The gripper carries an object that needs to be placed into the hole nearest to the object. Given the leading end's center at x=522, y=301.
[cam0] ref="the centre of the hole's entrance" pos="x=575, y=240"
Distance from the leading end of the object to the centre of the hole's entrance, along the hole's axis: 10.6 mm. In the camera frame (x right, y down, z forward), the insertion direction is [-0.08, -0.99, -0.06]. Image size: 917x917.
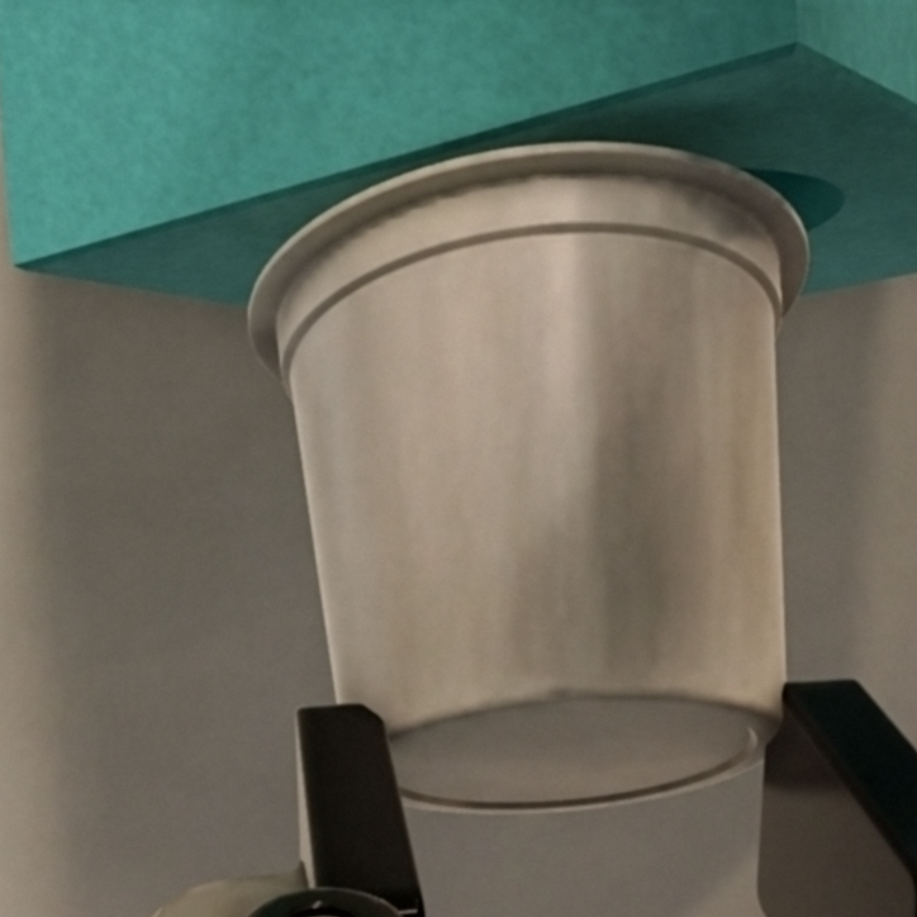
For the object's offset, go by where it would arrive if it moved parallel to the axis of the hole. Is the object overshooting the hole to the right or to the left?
left

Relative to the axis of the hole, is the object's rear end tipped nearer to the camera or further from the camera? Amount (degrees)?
18.3 deg nearer

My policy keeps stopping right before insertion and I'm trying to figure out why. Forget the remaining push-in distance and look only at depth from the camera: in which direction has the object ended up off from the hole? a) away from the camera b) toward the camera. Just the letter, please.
b

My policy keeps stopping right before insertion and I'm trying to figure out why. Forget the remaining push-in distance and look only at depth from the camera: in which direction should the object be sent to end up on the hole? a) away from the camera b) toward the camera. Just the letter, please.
a

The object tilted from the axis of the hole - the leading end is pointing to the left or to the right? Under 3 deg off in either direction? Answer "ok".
ok

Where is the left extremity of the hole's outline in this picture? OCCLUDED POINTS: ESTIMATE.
x=321, y=272

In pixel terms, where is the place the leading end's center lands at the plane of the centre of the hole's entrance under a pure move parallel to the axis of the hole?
x=513, y=184

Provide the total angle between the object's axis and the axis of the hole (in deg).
18.3
